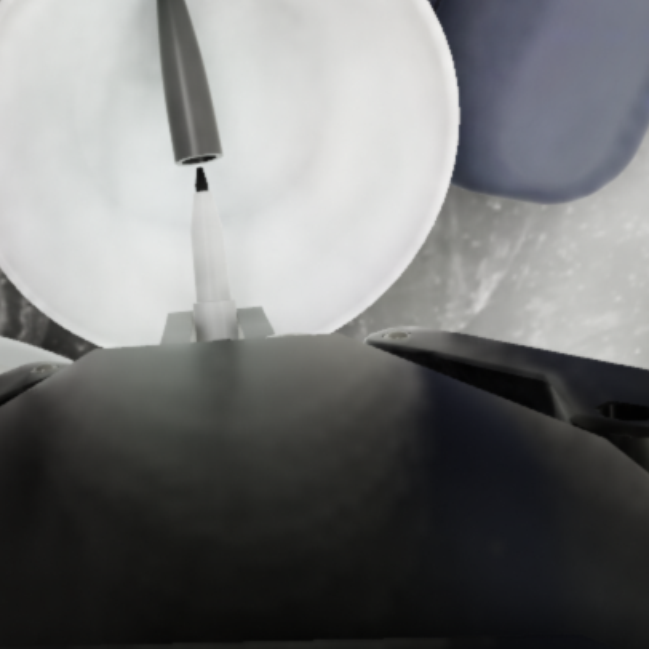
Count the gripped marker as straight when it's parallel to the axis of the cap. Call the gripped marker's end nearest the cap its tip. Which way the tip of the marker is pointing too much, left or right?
It points too much to the right.
